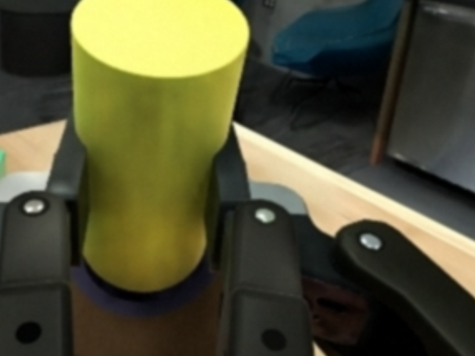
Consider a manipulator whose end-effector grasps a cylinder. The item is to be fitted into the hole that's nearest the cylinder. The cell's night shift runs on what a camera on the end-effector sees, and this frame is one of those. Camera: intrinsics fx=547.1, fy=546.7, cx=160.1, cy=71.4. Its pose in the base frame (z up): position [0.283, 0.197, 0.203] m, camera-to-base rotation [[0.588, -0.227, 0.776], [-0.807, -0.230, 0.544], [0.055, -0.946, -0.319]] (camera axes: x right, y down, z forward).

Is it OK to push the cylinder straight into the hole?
Not yet. Swing the cylinder's back end 8 degrees to the left, pivoting on its leading end. Shift the cylinder 2.6 mm further from the camera. Then guide it straight in.
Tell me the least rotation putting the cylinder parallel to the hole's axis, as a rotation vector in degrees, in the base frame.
[-6, -5, -3]
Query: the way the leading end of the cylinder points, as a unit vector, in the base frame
[0.27, 0.22, -0.94]
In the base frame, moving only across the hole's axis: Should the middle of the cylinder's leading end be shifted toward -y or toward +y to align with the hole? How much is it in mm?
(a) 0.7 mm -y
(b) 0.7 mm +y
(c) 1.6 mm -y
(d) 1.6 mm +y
d
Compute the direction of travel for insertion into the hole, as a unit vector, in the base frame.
[0.36, 0.11, -0.93]
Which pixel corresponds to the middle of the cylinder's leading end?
[143, 232]
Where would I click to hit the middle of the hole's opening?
[145, 237]
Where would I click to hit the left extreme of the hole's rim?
[78, 249]
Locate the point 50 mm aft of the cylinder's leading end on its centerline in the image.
[154, 109]
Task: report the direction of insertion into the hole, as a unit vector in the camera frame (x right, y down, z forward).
[0.07, 0.77, 0.63]
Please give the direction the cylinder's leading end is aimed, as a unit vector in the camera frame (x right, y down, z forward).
[-0.07, 0.78, 0.62]
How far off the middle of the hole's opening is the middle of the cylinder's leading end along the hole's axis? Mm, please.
6.7 mm
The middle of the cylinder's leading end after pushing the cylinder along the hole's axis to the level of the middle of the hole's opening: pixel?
[145, 244]
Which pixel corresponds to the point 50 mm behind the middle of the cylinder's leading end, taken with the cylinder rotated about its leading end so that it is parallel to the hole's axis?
[125, 110]
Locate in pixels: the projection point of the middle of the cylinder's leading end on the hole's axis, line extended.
[143, 224]
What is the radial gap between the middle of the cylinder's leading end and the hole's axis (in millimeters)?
2.6 mm
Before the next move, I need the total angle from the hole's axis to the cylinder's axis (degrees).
8 degrees
